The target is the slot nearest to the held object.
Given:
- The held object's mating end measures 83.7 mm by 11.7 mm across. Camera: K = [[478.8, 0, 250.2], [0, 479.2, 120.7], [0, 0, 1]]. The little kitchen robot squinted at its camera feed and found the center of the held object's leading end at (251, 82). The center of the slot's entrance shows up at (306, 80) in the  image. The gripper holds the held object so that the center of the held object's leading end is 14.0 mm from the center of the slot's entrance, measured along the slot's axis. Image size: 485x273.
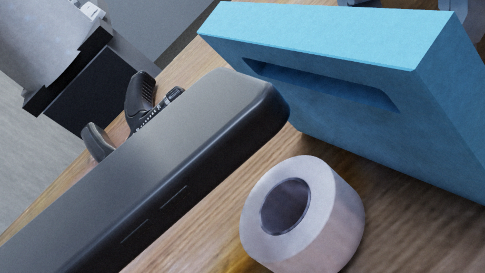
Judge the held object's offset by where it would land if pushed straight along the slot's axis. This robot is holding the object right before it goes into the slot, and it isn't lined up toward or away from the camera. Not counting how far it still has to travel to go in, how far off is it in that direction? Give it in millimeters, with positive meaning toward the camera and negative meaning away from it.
+2.7 mm

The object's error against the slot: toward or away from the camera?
Toward

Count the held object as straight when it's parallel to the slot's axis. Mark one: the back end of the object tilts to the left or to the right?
left

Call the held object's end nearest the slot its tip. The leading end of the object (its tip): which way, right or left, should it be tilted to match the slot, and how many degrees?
Left, 13°

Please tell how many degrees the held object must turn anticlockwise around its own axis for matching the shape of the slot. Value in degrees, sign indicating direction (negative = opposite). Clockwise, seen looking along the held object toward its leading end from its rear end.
-13

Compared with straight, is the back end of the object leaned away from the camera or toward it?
Away from the camera

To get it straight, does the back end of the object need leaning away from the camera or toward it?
Toward the camera
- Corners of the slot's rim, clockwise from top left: (239, 56), (382, 89), (402, 114), (257, 74)
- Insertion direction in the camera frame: [0.58, -0.80, 0.15]
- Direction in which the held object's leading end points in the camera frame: [0.75, -0.65, 0.10]
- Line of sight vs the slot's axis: 73 degrees
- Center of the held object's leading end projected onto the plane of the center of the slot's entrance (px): (273, 53)
